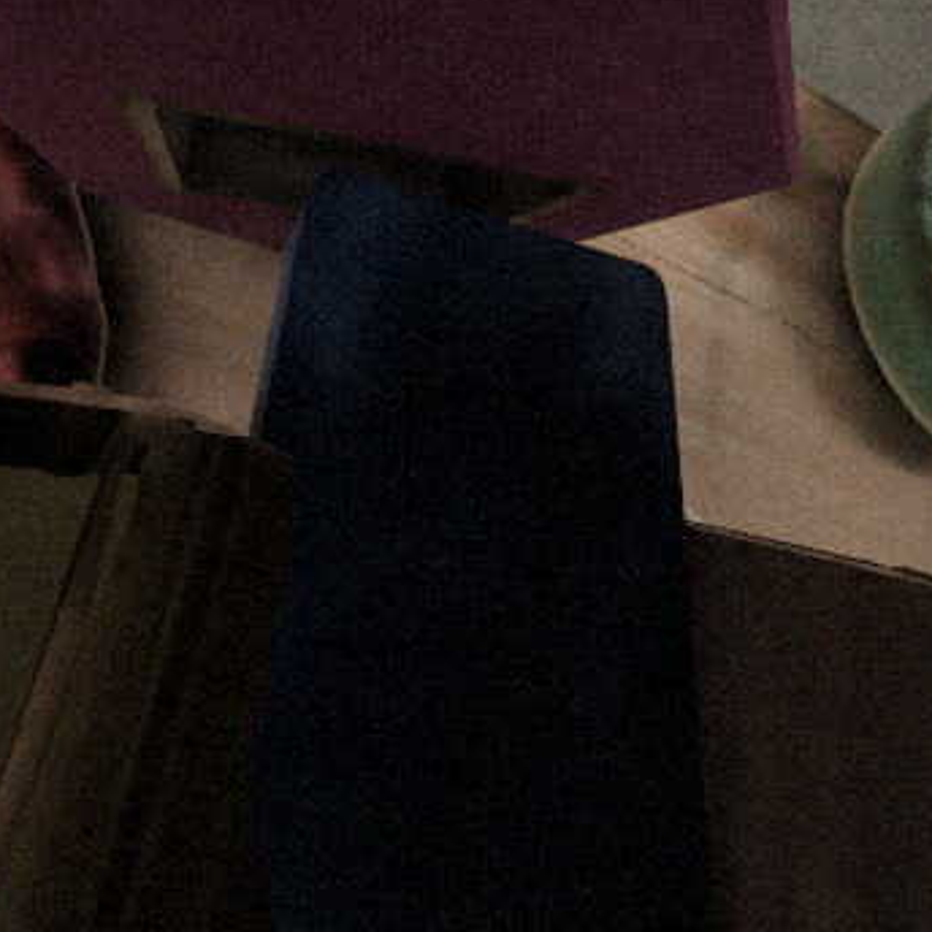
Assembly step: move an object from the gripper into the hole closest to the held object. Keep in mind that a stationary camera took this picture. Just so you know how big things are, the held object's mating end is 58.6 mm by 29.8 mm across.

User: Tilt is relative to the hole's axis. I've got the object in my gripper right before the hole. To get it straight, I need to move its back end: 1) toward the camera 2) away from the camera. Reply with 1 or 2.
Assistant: 2
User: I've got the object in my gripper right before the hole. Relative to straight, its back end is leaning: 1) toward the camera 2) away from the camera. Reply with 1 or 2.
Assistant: 1
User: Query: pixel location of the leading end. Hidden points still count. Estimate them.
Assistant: x=461, y=244
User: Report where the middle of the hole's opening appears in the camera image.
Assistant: x=360, y=189
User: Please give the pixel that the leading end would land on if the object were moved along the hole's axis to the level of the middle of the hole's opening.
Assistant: x=462, y=204
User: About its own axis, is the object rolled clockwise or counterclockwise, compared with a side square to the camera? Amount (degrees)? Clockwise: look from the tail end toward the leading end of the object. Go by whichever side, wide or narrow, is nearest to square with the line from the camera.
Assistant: 26° clockwise
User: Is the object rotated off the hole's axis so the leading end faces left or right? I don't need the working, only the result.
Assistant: Right
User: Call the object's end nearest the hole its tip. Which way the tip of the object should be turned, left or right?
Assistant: It should be turned to the left.
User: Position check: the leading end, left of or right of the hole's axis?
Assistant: Right
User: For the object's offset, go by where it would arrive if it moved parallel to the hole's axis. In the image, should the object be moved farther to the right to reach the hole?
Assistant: No
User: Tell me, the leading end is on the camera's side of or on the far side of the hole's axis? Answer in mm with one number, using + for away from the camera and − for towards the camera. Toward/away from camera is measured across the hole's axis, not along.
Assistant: 5.4
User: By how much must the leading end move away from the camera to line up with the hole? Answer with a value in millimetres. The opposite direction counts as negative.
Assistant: -5.4
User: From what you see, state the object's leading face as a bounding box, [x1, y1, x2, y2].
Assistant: [295, 158, 664, 296]
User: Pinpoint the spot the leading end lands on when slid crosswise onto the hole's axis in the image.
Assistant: x=356, y=230
